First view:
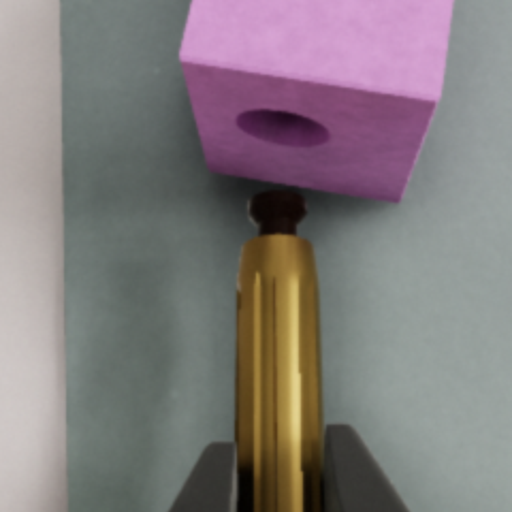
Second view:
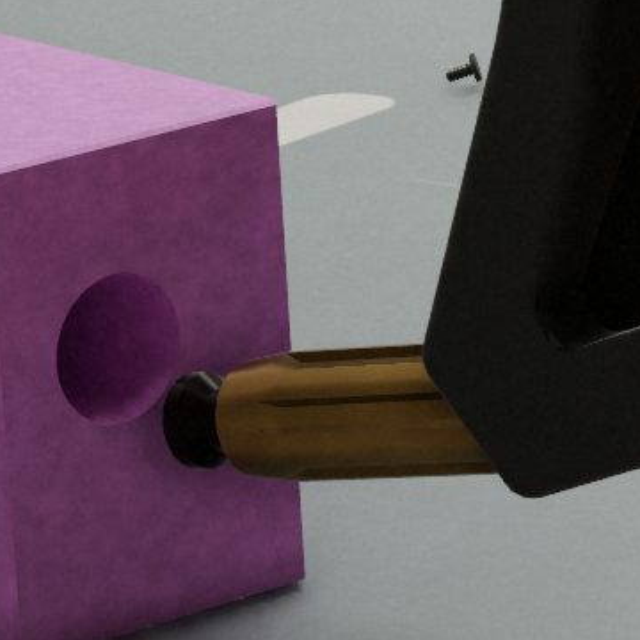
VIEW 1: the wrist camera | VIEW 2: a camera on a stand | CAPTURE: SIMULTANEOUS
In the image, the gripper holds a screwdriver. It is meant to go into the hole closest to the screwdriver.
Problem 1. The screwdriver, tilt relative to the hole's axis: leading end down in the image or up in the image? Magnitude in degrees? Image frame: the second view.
down, 14.5°
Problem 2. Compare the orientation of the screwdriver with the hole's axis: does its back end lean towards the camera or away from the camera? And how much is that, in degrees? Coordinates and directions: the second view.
away, 4.9°
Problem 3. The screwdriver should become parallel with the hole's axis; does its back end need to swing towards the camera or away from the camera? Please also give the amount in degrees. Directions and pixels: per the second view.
towards, 4.9°
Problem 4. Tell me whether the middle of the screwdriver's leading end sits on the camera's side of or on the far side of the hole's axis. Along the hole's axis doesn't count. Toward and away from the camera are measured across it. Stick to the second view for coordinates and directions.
far side
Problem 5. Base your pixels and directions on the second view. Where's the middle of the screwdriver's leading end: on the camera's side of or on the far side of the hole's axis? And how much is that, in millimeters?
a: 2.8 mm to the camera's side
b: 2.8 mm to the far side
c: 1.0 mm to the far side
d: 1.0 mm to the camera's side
b
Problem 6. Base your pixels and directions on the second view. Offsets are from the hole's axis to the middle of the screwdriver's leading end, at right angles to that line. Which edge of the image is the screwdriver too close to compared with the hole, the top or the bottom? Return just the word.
bottom
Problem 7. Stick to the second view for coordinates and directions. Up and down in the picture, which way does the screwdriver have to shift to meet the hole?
Up
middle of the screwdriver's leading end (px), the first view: (277, 202)
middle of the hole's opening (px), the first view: (282, 128)
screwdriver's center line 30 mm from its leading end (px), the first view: (279, 429)
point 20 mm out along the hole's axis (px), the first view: (255, 275)
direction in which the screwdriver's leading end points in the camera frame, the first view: [0.00, -0.85, 0.52]
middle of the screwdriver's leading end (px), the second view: (193, 421)
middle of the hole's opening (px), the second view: (118, 348)
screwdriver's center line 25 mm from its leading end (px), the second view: (422, 409)
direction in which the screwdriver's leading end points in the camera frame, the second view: [-0.69, 0.04, 0.72]
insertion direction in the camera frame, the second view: [-0.58, -0.19, 0.79]
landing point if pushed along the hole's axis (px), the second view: (129, 401)
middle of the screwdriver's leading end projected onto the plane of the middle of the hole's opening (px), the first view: (288, 141)
